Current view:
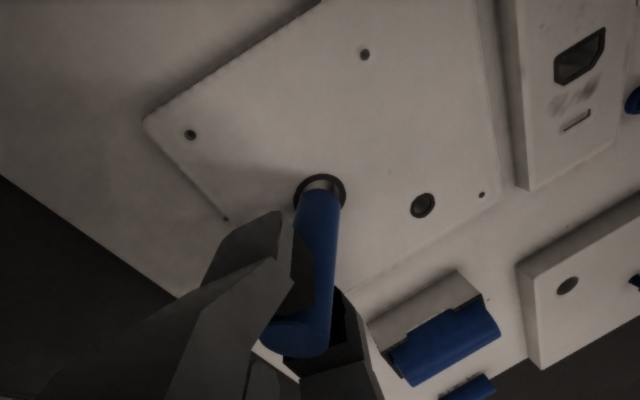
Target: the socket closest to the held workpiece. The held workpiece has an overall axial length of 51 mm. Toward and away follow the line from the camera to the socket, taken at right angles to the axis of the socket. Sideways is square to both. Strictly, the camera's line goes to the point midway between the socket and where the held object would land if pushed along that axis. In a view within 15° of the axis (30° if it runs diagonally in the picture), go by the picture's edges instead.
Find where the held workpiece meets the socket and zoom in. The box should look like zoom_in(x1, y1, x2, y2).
zoom_in(250, 160, 470, 380)
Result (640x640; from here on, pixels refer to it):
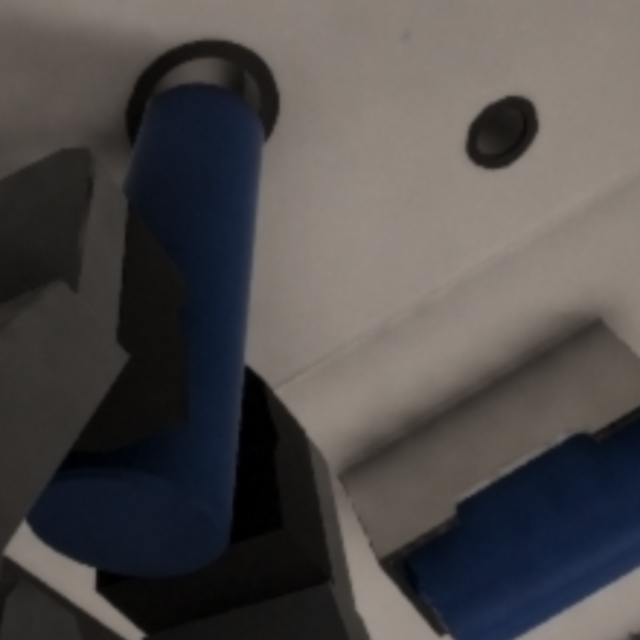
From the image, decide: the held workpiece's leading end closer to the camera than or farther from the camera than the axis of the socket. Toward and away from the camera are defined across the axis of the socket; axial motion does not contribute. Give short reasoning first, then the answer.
Leading end at [202, 131], socket at [204, 114]
Gap along the axis ≈ 5.4 mm
Pushed straight in, it lands at [193, 113]
Its miss has a component of 5.2 px closer to the camera
Scale that way ≈ 6.31 px/mm
Offset = 5.2 / 6.31 = 0.8 mm
Final answer: closer
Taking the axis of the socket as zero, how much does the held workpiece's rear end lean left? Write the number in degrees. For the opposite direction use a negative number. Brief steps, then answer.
Leading end at [202, 131]
50 mm back along its center line: [124, 524]
If it were straight, that would be at [367, 451]
The difference has a component of 256.6 px left
At about 13.53 px/mm, that's 256.6 / 13.53 = 19.0 mm
Its rear end leans asin(19.0 / 50) = 22° that way, so its leading end points right
Final answer: 22
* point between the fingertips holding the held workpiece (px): [145, 326]
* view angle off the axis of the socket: 30 degrees
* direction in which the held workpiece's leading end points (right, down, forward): [0.12, -0.58, 0.81]
